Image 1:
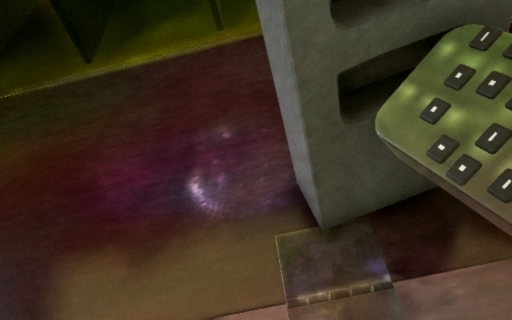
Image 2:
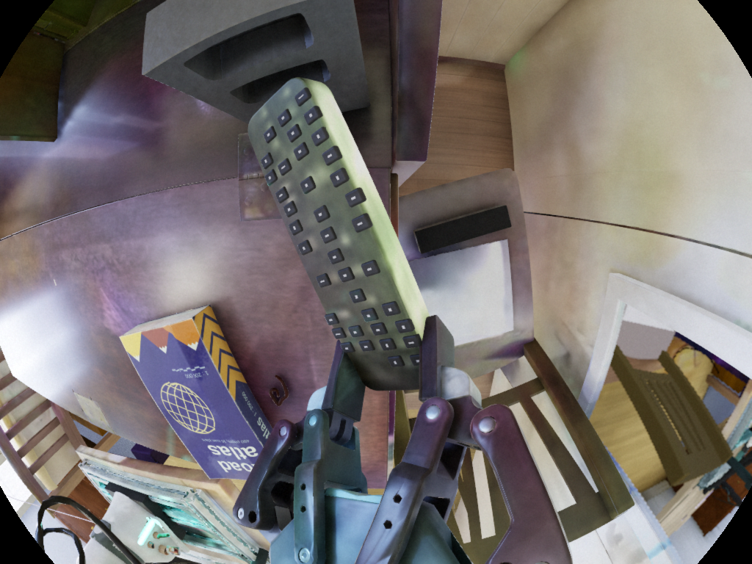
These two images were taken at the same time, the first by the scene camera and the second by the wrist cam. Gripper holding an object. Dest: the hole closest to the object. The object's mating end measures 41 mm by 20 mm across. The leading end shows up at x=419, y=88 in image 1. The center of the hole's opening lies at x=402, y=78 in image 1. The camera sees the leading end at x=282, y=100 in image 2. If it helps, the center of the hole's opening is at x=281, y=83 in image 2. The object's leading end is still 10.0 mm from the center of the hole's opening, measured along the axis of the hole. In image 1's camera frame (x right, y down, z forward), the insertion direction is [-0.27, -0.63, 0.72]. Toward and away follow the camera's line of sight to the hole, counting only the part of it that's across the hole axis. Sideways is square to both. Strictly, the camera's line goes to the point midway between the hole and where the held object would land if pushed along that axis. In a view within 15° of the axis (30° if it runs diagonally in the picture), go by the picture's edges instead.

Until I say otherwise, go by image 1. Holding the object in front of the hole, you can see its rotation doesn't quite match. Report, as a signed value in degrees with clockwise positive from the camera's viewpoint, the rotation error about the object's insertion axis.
-28 degrees

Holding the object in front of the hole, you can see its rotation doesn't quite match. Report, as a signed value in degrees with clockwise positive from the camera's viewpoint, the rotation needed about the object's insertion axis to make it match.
+28 degrees

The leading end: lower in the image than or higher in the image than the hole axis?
Higher

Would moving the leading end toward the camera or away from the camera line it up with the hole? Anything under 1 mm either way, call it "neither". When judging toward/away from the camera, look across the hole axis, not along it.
Away

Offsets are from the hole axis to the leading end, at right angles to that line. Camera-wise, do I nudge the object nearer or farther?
farther

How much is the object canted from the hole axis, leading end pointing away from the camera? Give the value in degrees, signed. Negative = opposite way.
-5

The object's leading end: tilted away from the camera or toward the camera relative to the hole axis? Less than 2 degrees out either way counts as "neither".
Toward

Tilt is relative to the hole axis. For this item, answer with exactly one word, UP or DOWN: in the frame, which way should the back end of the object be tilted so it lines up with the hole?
DOWN

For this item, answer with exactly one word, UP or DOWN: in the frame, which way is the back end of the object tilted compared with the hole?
UP

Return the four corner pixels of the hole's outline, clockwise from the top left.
x=336, y=70, x=469, y=21, x=459, y=85, x=341, y=129

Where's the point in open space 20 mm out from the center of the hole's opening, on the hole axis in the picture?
x=438, y=111

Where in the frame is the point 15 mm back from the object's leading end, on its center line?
x=460, y=107

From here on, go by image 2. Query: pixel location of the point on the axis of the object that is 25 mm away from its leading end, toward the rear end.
x=301, y=144

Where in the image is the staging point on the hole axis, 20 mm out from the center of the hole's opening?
x=287, y=120

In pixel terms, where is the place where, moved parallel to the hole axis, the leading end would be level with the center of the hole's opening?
x=279, y=81

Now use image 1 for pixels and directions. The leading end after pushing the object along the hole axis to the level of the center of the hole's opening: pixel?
x=401, y=72
